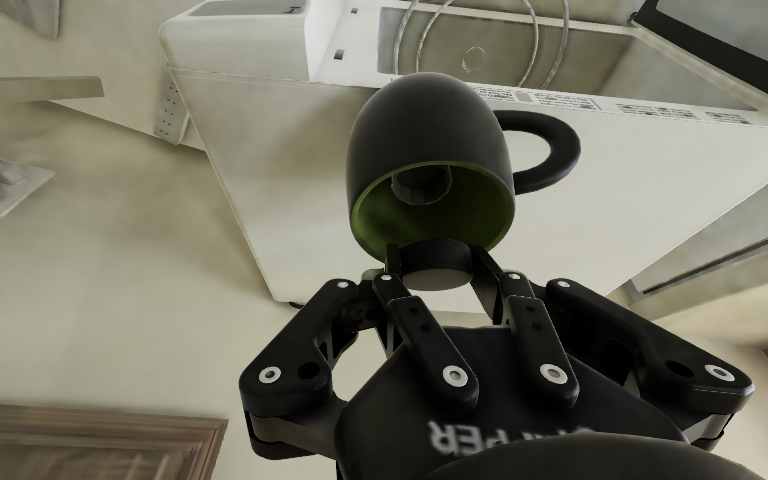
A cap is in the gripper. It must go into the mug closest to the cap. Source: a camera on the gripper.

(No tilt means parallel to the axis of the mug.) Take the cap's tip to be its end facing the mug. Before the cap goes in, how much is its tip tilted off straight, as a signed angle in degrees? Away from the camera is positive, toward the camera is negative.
-12.8°
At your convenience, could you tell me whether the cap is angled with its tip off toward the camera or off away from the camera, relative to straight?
Toward
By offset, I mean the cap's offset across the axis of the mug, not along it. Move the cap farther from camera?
No
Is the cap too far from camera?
Yes
